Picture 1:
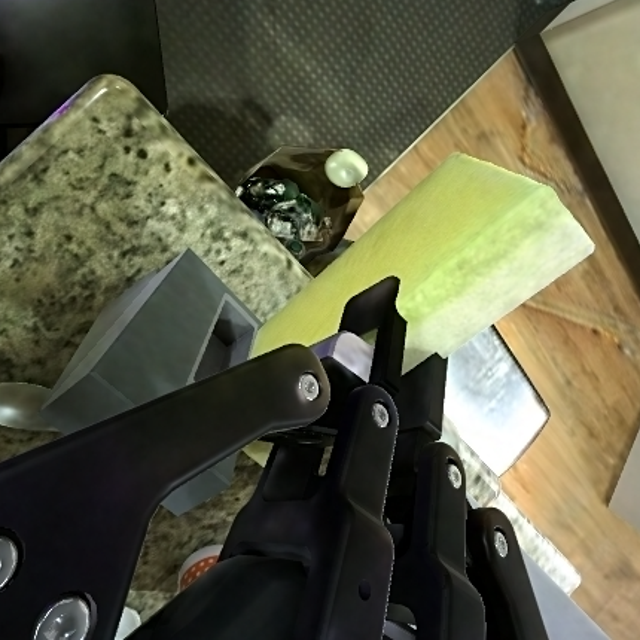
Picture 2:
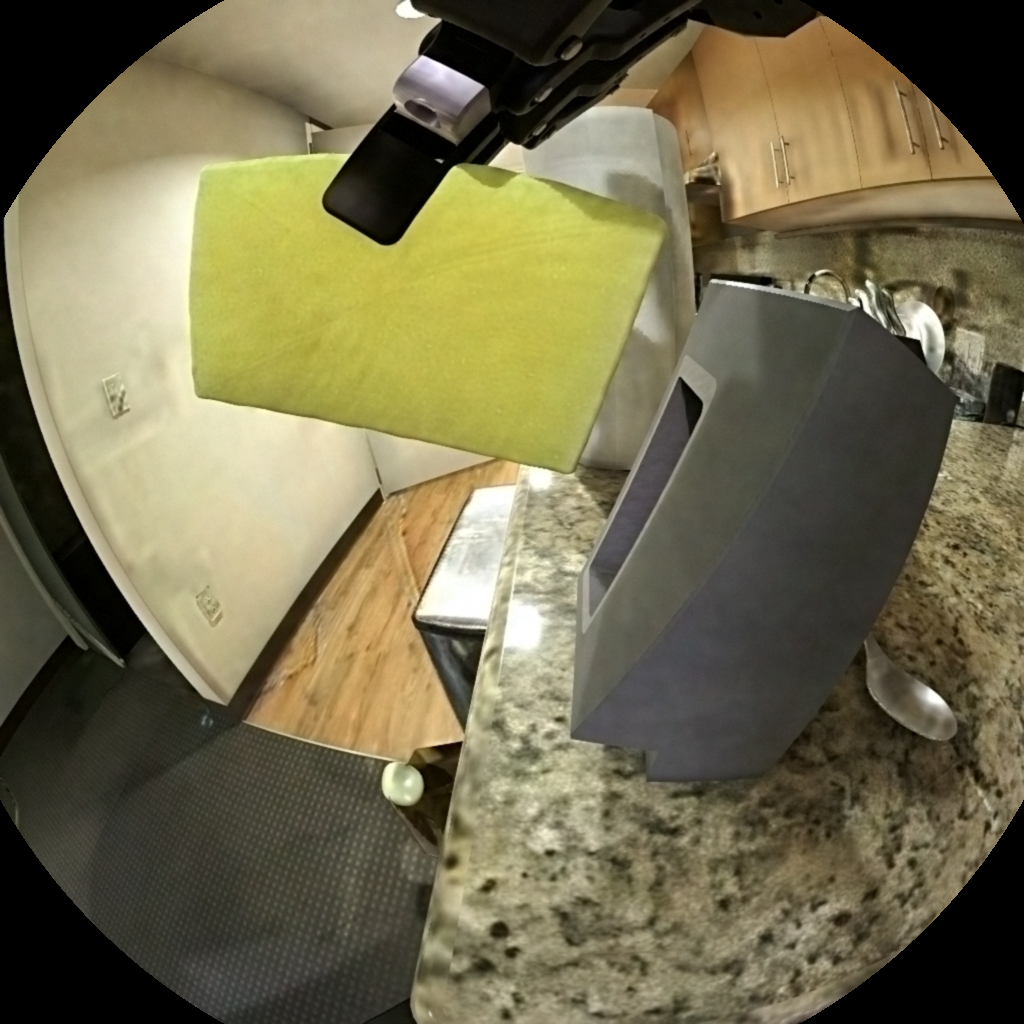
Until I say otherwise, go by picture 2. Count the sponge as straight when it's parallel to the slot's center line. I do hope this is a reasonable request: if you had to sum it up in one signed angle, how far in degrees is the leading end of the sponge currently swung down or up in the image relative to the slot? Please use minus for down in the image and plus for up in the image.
+2°
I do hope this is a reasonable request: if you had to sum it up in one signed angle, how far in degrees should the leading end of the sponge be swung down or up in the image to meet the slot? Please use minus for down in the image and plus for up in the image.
-2°
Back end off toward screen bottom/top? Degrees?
Toward screen bottom, 2°
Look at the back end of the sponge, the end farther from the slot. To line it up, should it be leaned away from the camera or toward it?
Away
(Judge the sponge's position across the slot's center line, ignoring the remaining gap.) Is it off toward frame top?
Yes
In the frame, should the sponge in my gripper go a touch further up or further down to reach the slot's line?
down
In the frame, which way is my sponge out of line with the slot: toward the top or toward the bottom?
top
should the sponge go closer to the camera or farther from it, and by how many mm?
farther from the camera, 3.1 mm
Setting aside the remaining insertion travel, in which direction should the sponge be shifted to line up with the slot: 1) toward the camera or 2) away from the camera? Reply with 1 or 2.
2
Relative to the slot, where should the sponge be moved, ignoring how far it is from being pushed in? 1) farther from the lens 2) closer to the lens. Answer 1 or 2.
1
